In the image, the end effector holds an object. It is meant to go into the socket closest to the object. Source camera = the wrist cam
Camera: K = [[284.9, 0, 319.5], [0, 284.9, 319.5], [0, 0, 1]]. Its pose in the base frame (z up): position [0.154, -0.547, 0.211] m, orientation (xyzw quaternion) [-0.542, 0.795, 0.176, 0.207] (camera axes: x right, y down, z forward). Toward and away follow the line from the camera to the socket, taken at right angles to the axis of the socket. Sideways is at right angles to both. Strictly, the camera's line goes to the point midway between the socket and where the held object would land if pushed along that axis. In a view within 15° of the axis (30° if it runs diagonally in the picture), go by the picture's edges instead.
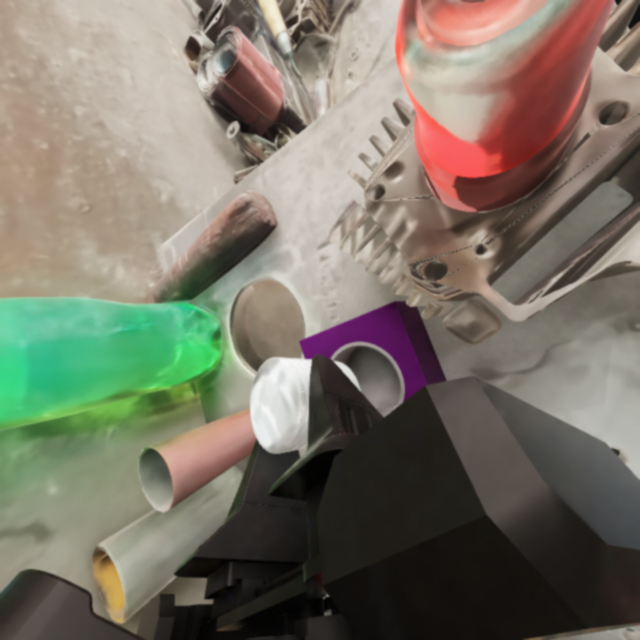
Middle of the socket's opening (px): [362, 383]
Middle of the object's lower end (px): [333, 399]
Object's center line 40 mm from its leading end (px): [274, 403]
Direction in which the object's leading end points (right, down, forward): [0.74, 0.14, 0.66]
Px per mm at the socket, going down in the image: 1.7
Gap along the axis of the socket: 13.6 mm
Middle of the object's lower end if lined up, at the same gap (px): [352, 389]
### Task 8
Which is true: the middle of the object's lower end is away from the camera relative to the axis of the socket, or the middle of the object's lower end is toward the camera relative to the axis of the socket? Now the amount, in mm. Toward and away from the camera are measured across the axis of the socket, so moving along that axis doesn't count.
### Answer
Away, 14.4 mm
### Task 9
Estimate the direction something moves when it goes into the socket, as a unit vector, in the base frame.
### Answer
[0.00, 0.00, -1.00]
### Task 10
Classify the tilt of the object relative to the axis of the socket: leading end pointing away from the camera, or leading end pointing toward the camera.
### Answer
Toward
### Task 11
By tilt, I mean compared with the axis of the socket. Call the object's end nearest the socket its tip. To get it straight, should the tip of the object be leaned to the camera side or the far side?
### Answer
Lean it 8.0° to the far side.
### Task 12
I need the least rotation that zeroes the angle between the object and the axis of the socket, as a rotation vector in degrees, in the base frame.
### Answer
[12, -16, 0]
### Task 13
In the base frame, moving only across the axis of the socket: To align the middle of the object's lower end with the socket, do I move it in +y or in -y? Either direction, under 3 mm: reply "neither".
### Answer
-y
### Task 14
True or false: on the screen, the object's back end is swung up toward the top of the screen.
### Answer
True
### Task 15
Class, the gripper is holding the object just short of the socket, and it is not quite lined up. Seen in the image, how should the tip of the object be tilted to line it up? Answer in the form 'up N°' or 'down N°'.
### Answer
up 18.8°
